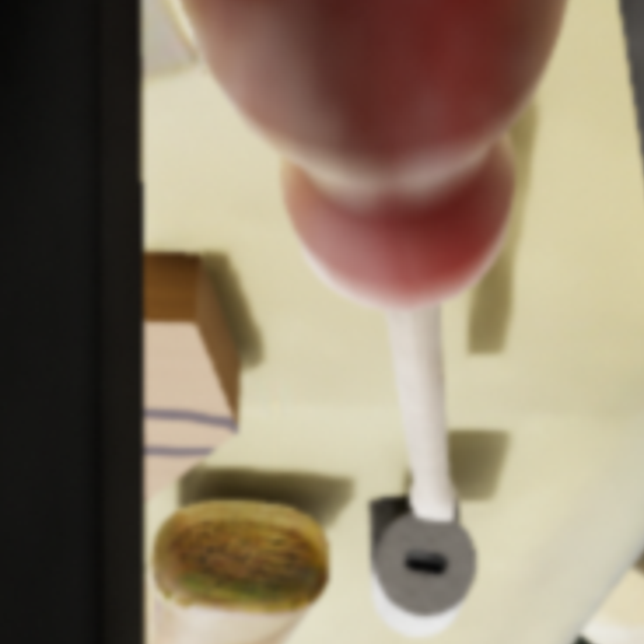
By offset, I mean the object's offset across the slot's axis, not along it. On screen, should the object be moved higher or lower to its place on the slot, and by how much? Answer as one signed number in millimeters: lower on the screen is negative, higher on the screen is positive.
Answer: -2.7 mm

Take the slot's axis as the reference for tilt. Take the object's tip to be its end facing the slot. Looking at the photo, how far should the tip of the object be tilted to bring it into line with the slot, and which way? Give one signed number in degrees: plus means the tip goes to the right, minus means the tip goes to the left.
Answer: -4°

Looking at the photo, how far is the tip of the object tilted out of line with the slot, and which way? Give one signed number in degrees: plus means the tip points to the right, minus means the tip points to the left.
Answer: 4°

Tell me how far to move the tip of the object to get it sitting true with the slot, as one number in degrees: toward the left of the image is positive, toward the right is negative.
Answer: 4°
